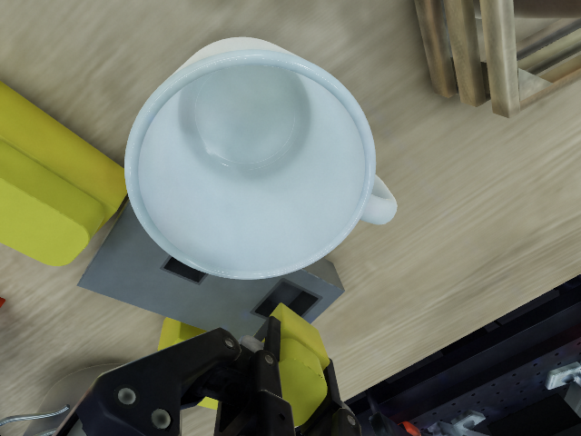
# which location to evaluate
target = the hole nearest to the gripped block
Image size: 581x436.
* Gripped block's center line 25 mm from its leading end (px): (287, 355)

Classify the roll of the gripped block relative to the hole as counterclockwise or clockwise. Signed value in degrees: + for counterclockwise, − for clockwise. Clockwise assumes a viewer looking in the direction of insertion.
-3.1

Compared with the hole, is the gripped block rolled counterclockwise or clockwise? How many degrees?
3.1° clockwise
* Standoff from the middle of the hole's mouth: 22.9 mm
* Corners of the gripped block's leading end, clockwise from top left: (280, 301), (319, 330), (288, 369), (249, 340)
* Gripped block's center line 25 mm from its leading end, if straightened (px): (291, 372)
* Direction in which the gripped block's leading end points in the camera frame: [-0.08, -0.07, 0.99]

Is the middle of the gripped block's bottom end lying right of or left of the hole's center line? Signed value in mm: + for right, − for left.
-5.2

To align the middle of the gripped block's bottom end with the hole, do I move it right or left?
Right
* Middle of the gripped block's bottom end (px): (284, 335)

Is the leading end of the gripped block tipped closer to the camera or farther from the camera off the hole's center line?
Farther

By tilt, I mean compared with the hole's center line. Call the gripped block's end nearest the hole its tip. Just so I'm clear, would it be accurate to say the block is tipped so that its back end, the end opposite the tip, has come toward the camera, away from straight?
Yes
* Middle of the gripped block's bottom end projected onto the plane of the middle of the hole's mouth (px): (279, 308)
